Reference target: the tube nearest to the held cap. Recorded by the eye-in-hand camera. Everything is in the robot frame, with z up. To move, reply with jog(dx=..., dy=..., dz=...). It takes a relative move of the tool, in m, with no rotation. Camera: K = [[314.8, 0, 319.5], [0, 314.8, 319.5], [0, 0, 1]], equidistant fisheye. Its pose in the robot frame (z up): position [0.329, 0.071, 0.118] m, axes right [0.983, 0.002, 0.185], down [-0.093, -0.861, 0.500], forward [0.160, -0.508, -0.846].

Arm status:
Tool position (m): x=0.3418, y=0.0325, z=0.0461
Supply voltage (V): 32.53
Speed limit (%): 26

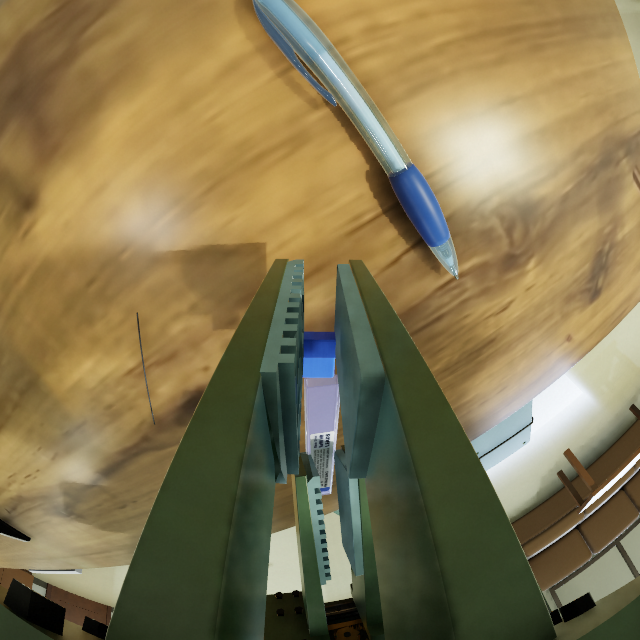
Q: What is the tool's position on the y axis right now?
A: 0.0325

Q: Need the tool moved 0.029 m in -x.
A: jog(dx=-0.0290, dy=0.0000, dz=0.0000)

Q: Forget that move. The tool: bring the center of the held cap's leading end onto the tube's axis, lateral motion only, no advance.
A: jog(dx=0.0019, dy=0.0000, dz=-0.0014)
